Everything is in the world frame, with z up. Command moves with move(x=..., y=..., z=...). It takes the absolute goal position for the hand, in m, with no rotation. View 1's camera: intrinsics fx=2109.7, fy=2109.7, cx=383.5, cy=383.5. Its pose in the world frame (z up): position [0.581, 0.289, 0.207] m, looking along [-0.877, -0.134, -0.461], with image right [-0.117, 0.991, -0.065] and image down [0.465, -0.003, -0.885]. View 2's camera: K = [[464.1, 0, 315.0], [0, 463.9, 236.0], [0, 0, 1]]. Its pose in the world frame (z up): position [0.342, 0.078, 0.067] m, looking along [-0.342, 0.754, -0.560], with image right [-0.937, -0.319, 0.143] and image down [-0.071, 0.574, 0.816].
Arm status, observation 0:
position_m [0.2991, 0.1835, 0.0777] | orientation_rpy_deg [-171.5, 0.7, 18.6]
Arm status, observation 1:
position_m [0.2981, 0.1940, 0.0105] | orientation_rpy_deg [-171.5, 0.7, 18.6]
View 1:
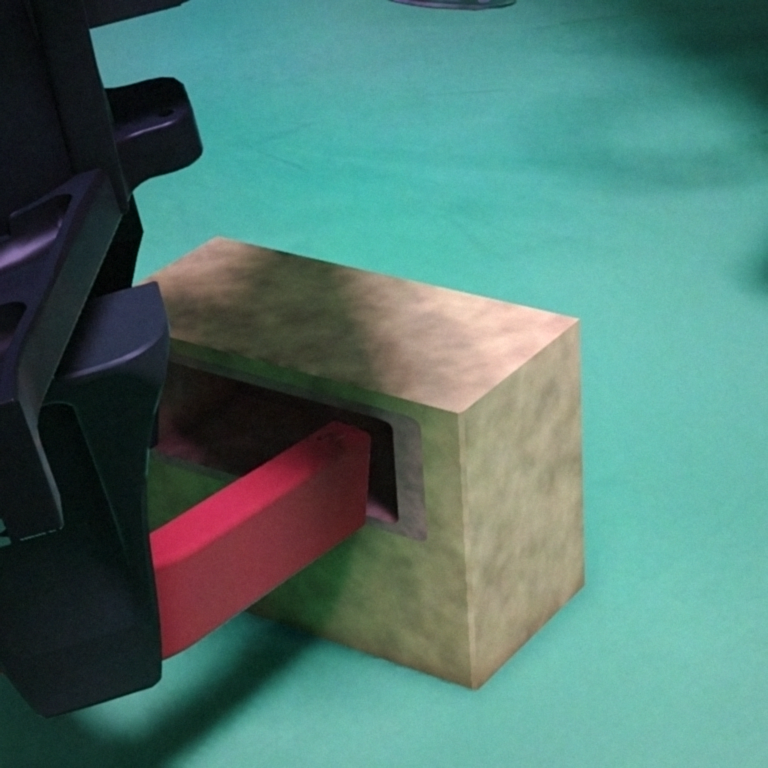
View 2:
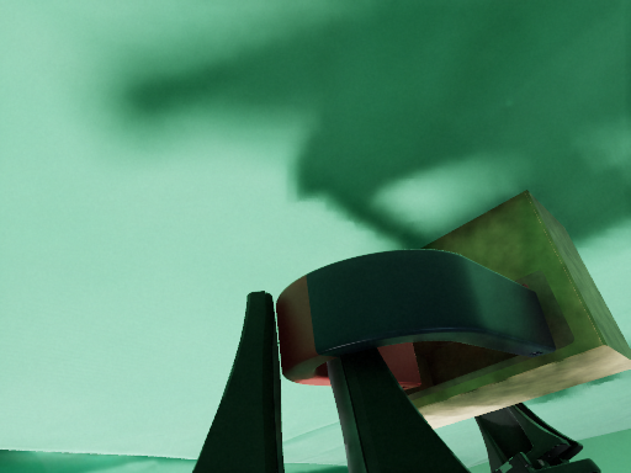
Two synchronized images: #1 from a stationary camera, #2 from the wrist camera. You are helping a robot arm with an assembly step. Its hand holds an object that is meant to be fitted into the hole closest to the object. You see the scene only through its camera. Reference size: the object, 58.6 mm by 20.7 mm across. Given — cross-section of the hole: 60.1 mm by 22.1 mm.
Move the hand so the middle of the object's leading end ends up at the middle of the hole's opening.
move(x=0.2962, y=0.1981, z=0.0084)
